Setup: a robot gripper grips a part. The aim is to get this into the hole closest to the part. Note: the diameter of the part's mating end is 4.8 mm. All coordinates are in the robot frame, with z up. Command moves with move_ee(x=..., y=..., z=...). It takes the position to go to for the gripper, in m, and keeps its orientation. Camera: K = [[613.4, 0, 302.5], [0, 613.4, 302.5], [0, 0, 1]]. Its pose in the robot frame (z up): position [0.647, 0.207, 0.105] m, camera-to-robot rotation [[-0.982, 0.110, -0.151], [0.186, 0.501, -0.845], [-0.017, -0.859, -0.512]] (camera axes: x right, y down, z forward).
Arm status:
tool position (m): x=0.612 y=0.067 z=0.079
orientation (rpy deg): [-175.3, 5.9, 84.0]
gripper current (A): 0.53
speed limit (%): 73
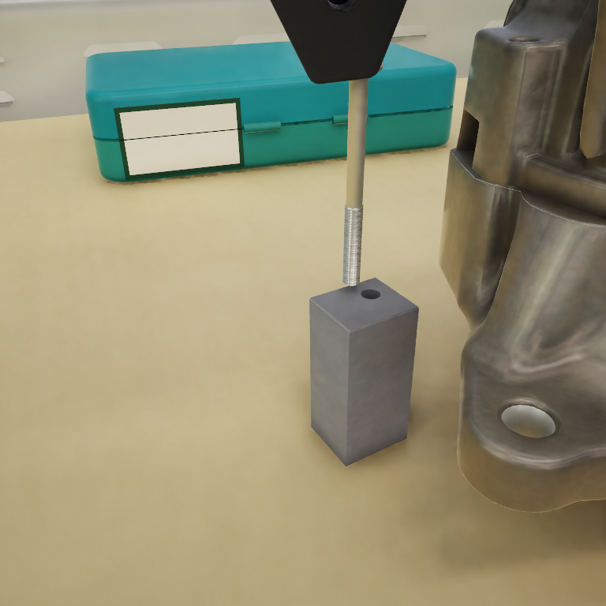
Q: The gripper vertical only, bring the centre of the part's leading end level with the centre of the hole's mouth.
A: move_ee(x=0.612, y=0.067, z=0.077)
